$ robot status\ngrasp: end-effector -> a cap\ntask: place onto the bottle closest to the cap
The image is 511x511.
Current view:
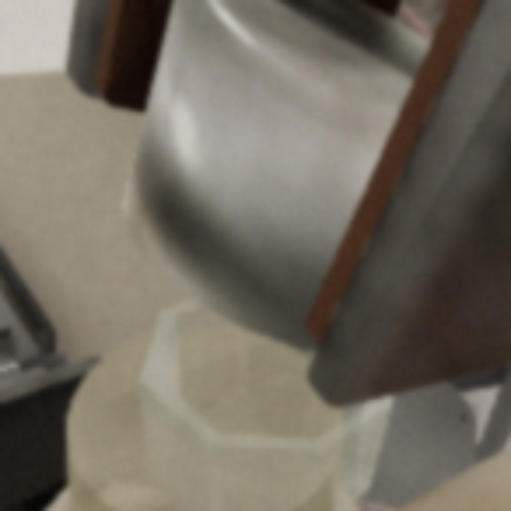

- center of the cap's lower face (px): (304, 249)
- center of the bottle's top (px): (278, 356)
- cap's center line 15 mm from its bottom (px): (364, 111)
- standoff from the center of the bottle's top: 10.8 mm
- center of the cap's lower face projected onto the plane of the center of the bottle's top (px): (296, 329)
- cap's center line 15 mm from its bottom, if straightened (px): (320, 103)
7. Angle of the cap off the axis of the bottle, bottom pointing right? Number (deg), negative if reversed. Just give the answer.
-14
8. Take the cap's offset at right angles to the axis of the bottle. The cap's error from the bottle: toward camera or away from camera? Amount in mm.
Away from camera, 4.2 mm.
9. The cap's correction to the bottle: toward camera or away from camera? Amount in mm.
Toward camera, 4.2 mm.
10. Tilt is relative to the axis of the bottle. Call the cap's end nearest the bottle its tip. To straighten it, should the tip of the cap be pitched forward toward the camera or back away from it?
The tip should be pitched back away from the camera.
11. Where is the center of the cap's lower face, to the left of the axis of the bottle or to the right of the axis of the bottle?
right
